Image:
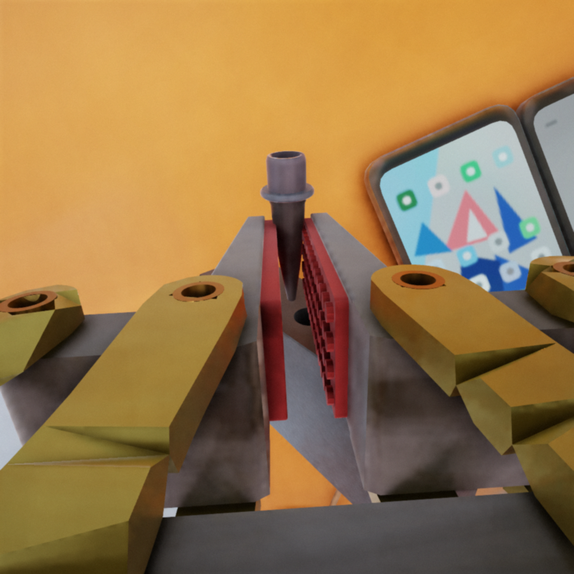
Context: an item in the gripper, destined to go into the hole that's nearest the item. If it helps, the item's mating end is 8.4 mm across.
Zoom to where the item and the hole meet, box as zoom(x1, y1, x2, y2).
zoom(190, 190, 380, 380)
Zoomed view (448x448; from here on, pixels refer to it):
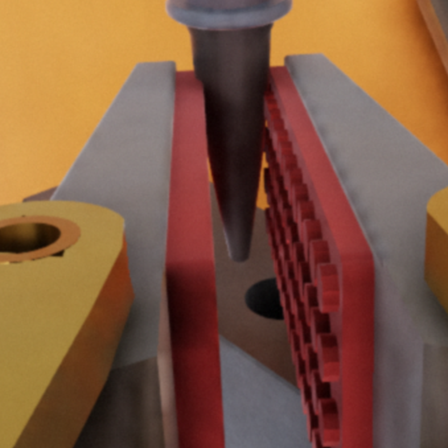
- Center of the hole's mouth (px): (281, 297)
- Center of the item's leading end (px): (239, 258)
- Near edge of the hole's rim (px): (282, 319)
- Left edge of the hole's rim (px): (244, 298)
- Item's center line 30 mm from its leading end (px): (230, 27)
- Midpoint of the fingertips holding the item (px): (235, 160)
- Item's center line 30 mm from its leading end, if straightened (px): (233, 26)
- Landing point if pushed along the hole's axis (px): (241, 315)

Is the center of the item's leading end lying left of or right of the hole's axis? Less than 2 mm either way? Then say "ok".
Left

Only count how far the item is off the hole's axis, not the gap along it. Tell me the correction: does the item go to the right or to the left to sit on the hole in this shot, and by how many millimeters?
To the right, 5.4 millimeters

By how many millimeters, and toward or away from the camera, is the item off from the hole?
4.0 mm toward the camera.

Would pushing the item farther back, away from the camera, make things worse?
No
